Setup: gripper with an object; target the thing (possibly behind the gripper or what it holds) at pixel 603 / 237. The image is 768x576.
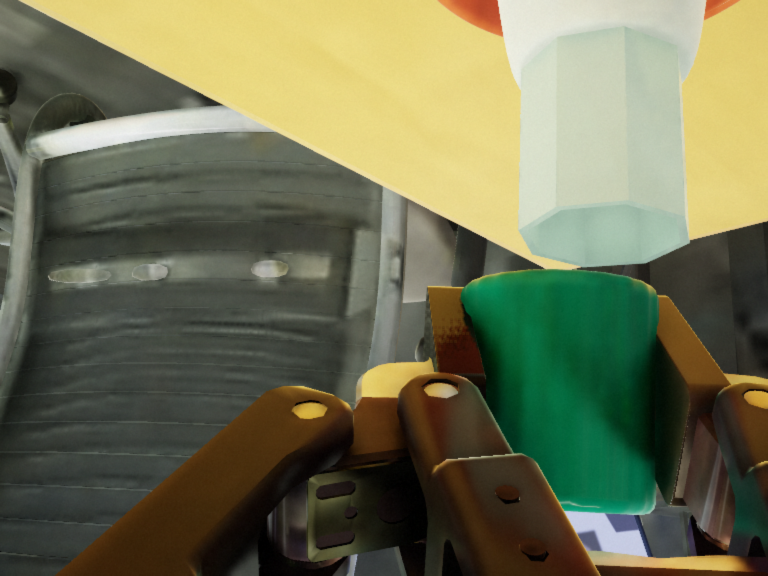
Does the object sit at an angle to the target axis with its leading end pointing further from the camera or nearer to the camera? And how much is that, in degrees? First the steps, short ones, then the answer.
Leading end at (557,289)
30 mm back along its center line: (554,459)
If it were straight, that would be at (558,457)
The difference has a component of 3.9 px further from the camera
At about 1.01 px/mm, that's 3.9 / 1.01 = 3.9 mm
Its rear end leans asin(3.9 / 30) = 7° that way, so its leading end points nearer to the camera
Final answer: 7 deg nearer
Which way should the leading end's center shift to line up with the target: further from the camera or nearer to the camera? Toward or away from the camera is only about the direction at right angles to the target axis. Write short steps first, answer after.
Leading end at (557,289), target at (603,237)
Gap along the axis ≈ 6.1 mm
Pushed straight on, it lands at (557,257)
Its miss has a component of 19.3 px further from the camera
Scale that way ≈ 2.18 px/mm
Offset = 19.3 / 2.18 = 8.9 mm
Final answer: nearer
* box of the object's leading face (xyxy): [461, 266, 658, 308]
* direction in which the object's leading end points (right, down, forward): [0.06, -0.98, 0.21]
